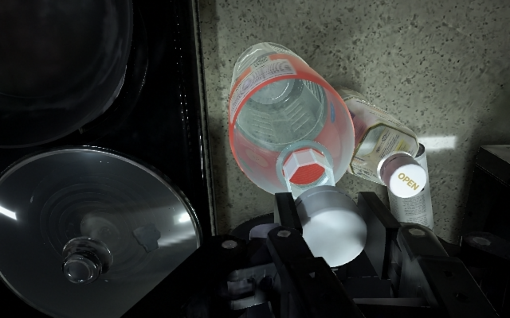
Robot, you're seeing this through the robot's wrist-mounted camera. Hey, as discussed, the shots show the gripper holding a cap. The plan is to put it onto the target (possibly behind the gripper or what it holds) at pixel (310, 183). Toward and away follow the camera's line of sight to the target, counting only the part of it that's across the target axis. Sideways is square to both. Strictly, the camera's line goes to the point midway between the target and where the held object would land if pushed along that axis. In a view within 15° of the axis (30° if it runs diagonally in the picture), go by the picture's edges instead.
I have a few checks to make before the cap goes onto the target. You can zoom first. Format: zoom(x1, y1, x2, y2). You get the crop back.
zoom(230, 120, 380, 270)
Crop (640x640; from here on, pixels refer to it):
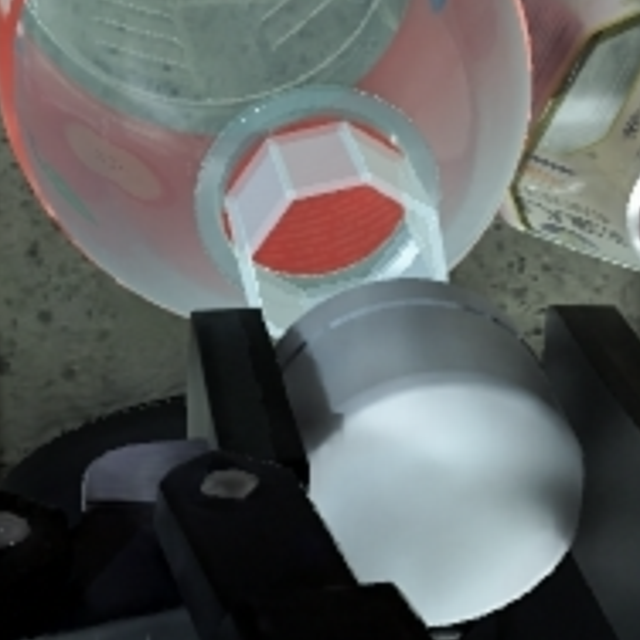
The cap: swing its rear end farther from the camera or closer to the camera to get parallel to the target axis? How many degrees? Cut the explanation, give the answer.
Closer, 0.7°
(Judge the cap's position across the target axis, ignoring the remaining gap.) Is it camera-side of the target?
No.
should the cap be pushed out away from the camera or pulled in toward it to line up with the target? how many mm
pulled in toward the camera, 5.8 mm
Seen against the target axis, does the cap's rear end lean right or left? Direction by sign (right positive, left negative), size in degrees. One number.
-0.3
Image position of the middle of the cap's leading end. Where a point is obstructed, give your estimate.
[395, 401]
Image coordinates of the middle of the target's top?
[344, 270]
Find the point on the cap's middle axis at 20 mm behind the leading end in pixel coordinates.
[437, 510]
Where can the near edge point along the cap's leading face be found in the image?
[349, 285]
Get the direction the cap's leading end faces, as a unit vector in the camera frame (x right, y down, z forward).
[-0.04, -0.40, 0.92]
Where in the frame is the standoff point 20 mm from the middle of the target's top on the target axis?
[376, 352]
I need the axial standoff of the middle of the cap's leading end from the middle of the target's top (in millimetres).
21.4 mm
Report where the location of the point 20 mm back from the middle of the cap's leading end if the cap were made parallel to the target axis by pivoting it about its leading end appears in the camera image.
[437, 507]
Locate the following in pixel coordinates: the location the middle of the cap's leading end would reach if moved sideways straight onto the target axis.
[379, 358]
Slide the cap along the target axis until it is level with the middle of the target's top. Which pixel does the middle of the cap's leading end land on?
[359, 309]
